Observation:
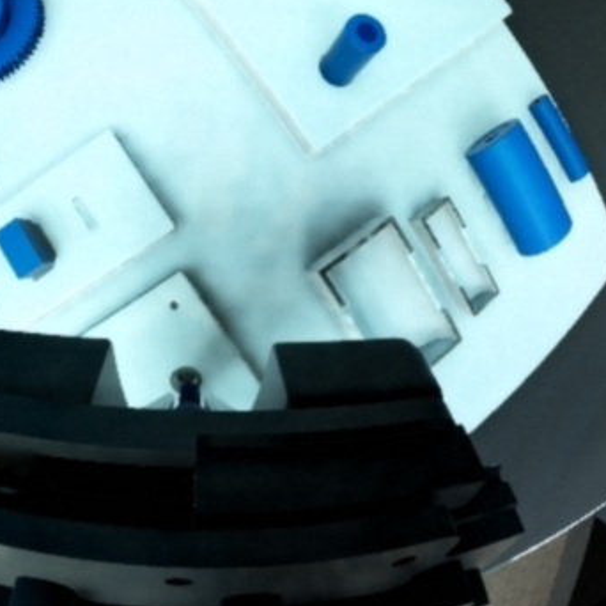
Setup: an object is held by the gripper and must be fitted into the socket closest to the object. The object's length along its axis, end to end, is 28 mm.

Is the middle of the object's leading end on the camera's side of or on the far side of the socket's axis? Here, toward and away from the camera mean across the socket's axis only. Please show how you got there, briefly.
Leading end at (189, 390), socket at (185, 380)
Gap along the axis ≈ 1.8 mm
Pushed straight in, it lands at (189, 389)
Its miss has a component of 8.5 px away from the camera
Scale that way ≈ 2.25 px/mm
Offset = 8.5 / 2.25 = 3.8 mm
So: Far side
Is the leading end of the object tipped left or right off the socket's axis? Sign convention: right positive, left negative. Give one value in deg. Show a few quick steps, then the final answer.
Leading end at (189, 390)
10 mm back along its center line: (189, 402)
If it were straight, that would be at (189, 399)
The difference has a component of 0.2 px left
At about 2.59 px/mm, that's 0.2 / 2.59 = 0.1 mm
Its rear end leans asin(0.1 / 10) = 1° that way, so its leading end points right
So: 1
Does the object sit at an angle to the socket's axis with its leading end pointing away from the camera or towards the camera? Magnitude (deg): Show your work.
If it were straight, the object would be seen about 19° from end-on
It's seen about 28° from end-on
Its rear end leans 28 - 19 = 9° away from the camera, so its leading end points towards the camera
So: Towards, 9°
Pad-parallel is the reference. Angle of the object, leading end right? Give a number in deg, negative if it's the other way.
1
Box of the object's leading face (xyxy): [179, 382, 200, 399]
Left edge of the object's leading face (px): (179, 390)
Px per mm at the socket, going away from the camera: 2.3
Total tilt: 9°
